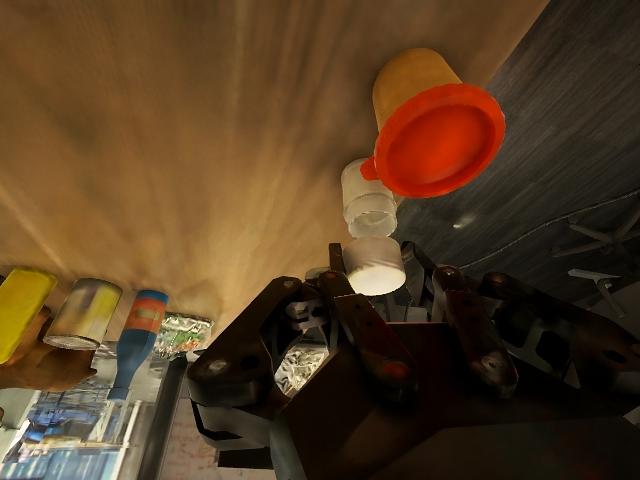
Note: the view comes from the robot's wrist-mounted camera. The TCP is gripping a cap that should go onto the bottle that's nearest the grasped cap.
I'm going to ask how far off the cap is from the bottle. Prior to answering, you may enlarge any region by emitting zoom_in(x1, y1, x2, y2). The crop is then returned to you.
zoom_in(310, 180, 430, 300)
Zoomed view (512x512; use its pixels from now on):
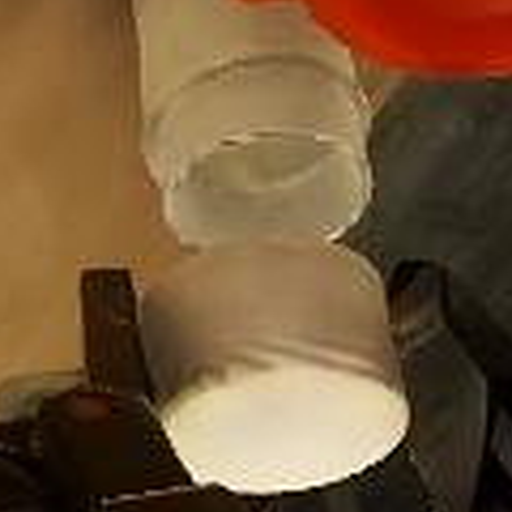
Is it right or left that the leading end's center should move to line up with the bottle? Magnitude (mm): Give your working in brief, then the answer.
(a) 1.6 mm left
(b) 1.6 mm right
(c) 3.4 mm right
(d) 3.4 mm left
Leading end at (259, 309), bottle at (267, 201)
Gap along the axis ≈ 16.9 mm
Pushed straight on, it lands at (244, 212)
Its miss has a component of 24.4 px left
Scale that way ≈ 7.09 px/mm
Offset = 24.4 / 7.09 = 3.4 mm
Answer: c
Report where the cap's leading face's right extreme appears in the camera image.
(384, 290)
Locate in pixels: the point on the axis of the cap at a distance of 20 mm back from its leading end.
(280, 440)
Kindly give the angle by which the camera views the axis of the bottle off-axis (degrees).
52 deg
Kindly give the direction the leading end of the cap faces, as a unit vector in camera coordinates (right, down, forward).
[-0.02, -0.80, 0.60]
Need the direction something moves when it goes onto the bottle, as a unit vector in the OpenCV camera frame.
[-0.02, -0.80, 0.60]
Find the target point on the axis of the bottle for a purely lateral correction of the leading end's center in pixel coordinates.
(284, 299)
